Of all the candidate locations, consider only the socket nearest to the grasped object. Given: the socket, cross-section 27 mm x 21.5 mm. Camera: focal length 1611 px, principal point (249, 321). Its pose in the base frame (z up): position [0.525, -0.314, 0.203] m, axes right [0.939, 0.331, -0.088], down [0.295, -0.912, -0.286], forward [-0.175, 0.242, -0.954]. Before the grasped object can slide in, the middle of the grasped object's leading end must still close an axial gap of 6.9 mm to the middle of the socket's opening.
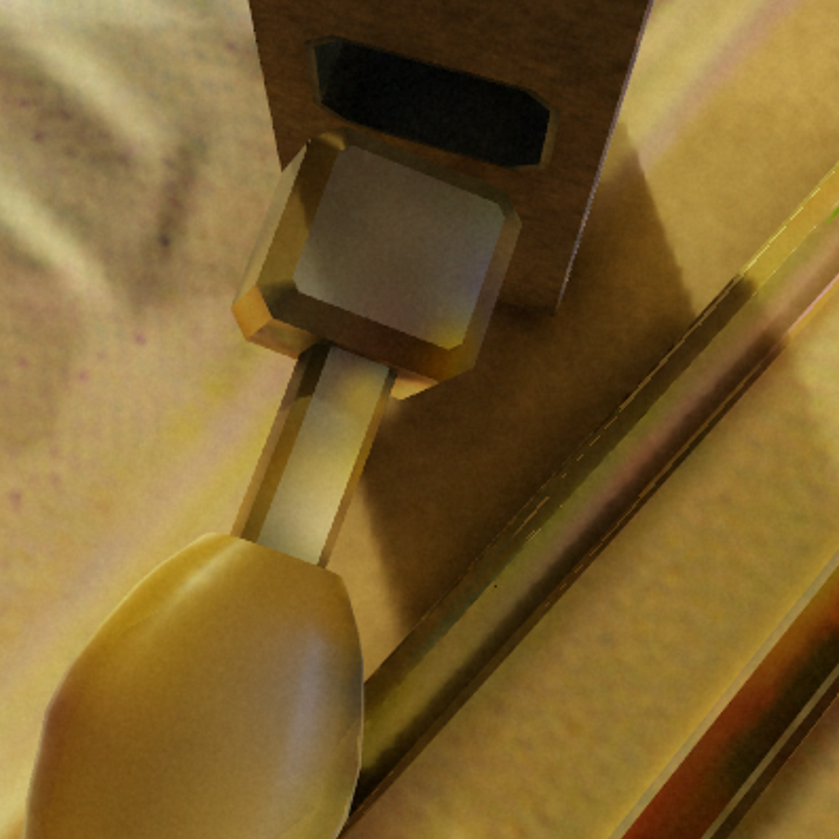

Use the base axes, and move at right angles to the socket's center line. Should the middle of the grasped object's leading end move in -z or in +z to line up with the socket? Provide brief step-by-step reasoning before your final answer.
Move right ≈ 0.0 mm, along [0.99, 0.00, -0.12]
Move away from the camera ≈ -4.8 mm, along [-0.12, 0.00, -0.99]
z: 0.0 × -0.12 + -4.8 × -0.99 = 4.8 mm
Answer: +z
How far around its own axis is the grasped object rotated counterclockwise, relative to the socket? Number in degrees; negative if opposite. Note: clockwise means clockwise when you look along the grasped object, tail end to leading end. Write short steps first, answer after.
Across its leading end, its midline runs from (315, 138) to (496, 211)
Matched to the socket, that would run from (312, 148) to (502, 201)
So it's rolled about 18° clockwise
Answer: -18
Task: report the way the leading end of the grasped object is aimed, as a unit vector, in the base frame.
[-0.01, 1.00, 0.01]
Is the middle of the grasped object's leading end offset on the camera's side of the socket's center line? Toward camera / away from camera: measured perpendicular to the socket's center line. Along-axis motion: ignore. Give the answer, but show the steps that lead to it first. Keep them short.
Leading end at (406, 174), socket at (429, 106)
Gap along the axis ≈ 6.9 mm
Pushed straight in, it lands at (424, 122)
Its miss has a component of 16.3 px away from the camera
Scale that way ≈ 3.43 px/mm
Offset = 16.3 / 3.43 = 4.8 mm
Answer: No
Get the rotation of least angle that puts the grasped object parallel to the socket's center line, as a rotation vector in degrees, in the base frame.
[-1, 0, -1]
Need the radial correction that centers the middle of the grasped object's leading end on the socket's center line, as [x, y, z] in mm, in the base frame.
[0.5, 0.0, 4.7]
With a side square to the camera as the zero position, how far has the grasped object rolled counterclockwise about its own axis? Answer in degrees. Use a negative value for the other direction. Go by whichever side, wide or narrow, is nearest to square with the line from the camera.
-12
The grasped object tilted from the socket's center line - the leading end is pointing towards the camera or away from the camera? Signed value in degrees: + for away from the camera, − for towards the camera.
-1
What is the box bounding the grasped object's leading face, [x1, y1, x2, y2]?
[297, 115, 523, 228]
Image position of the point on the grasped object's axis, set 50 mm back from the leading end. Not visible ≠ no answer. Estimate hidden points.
(269, 589)
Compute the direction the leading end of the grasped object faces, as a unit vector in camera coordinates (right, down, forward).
[0.32, -0.92, 0.23]
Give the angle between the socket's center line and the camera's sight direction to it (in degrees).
67°
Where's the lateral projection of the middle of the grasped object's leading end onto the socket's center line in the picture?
(411, 160)
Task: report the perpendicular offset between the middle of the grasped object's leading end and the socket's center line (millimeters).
4.8 mm
